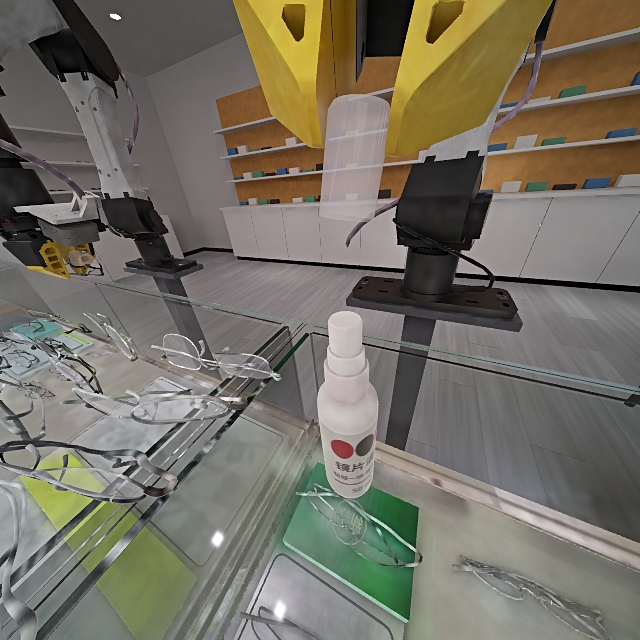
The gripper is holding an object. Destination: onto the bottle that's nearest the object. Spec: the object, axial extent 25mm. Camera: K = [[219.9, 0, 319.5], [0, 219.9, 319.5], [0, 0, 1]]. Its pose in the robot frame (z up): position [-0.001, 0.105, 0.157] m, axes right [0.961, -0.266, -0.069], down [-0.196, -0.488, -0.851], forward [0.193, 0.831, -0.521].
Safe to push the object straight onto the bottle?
No. Tilt the object's top 9° left, pivoting on its bottom. Shift the object 3.6 mm closer to the camera. Then slide it straight on.

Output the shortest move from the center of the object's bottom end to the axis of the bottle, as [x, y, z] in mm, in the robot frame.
[-1.9, -3.2, 0.0]

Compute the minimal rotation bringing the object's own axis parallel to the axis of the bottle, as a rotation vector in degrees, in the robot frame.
[-1, -9, 0]

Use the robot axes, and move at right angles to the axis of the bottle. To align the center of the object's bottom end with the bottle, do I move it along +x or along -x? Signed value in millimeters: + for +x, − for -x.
-1.9

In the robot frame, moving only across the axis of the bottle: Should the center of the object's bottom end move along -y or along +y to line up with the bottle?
-y
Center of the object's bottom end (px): [346, 217]
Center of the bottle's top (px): [345, 318]
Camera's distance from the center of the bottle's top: 8.1 cm
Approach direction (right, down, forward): [0.07, 0.85, 0.52]
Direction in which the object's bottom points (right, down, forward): [-0.08, 0.86, 0.51]
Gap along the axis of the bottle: 33.4 mm
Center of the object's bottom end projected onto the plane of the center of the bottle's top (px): [346, 313]
